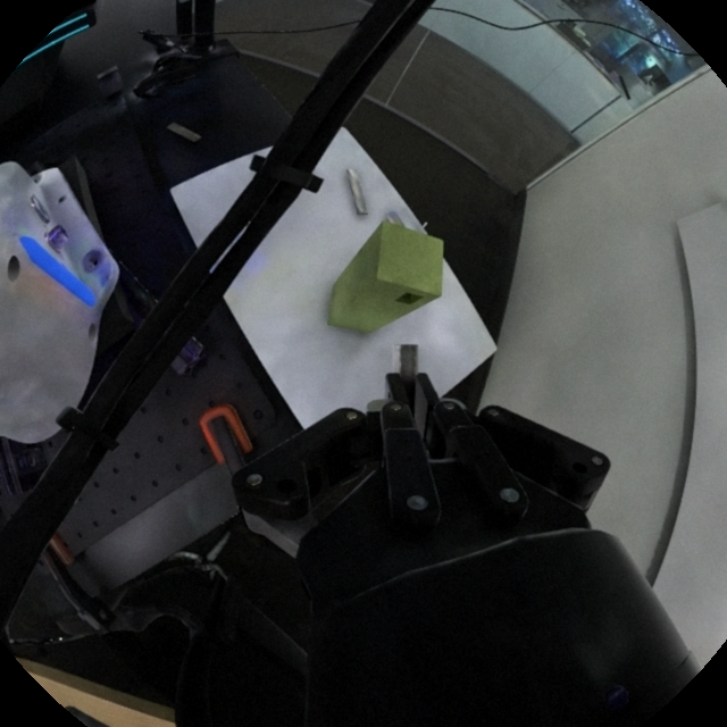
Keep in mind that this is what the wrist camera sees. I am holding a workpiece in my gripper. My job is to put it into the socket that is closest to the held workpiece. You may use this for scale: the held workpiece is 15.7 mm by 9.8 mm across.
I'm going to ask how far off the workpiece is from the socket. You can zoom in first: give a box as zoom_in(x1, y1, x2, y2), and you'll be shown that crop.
zoom_in(340, 270, 470, 400)
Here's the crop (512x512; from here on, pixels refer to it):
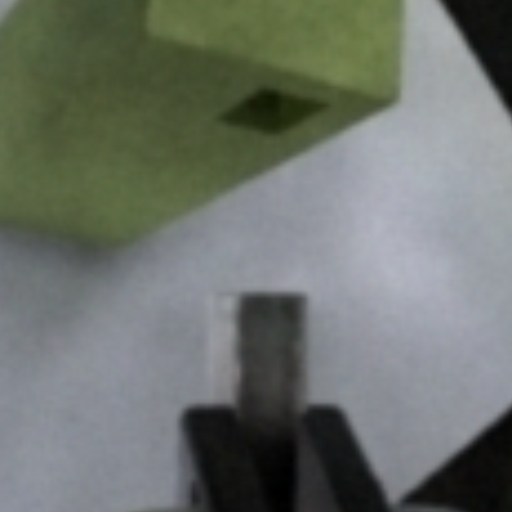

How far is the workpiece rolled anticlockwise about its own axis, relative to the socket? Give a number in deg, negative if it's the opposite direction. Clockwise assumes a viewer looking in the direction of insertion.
9

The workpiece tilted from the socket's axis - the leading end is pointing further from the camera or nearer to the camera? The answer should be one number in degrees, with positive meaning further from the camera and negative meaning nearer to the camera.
-10

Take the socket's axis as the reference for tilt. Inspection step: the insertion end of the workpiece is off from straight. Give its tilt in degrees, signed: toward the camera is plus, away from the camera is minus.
10°

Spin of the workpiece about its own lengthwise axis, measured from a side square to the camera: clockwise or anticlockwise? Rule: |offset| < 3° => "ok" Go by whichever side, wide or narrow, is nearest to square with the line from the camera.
clockwise

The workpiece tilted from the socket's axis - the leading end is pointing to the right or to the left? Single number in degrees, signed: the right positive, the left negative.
-5

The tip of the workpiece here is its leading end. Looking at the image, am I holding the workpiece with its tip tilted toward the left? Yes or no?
Yes

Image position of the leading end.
(256, 292)

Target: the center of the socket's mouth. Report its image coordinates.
(271, 112)

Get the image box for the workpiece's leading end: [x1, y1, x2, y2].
[208, 289, 309, 295]

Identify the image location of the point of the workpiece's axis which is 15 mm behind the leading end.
(256, 401)

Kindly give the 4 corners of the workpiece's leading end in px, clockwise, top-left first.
(208, 293), (239, 289), (309, 291), (272, 295)

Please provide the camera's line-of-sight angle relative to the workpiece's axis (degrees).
88

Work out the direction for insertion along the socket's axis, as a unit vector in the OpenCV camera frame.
[0.11, -0.98, 0.15]

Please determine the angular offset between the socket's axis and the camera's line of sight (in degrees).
69

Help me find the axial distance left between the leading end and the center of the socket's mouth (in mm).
26.5

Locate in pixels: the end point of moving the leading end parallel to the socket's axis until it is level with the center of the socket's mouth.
(271, 112)
